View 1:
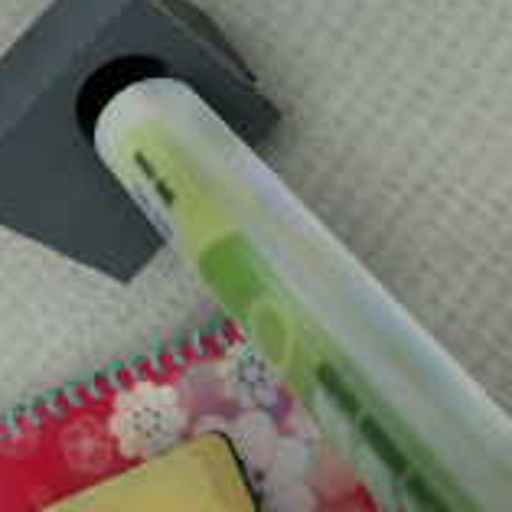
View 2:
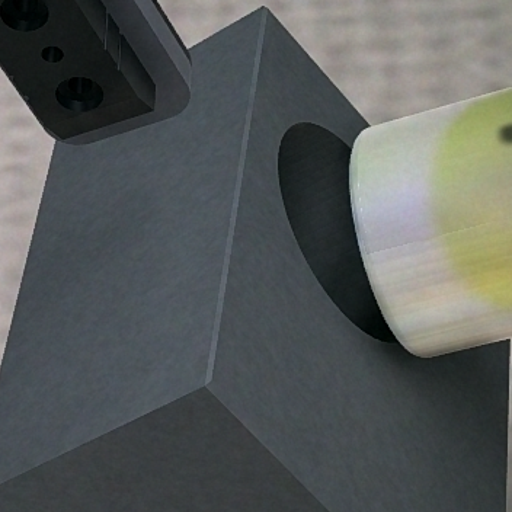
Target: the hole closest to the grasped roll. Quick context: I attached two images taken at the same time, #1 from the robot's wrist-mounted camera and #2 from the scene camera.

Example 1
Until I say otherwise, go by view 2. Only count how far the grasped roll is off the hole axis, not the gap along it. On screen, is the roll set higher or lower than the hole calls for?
lower
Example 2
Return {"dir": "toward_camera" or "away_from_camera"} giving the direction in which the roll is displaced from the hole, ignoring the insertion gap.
{"dir": "away_from_camera"}
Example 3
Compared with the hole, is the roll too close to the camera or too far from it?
Too far
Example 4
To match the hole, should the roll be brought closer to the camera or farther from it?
Closer
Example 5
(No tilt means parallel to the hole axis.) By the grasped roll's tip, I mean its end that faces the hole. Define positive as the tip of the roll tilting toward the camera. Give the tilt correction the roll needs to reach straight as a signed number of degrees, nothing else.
-8
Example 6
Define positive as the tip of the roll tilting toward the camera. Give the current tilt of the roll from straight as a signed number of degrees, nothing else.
8
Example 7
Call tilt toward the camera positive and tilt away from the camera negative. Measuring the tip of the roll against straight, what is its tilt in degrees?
+8°
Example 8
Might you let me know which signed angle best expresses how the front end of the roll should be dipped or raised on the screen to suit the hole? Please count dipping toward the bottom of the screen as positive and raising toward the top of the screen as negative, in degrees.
+11°
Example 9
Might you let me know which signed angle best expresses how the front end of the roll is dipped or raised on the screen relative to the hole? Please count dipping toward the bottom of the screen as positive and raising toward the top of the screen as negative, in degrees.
-11°
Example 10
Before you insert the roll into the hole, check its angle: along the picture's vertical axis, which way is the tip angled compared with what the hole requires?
Up
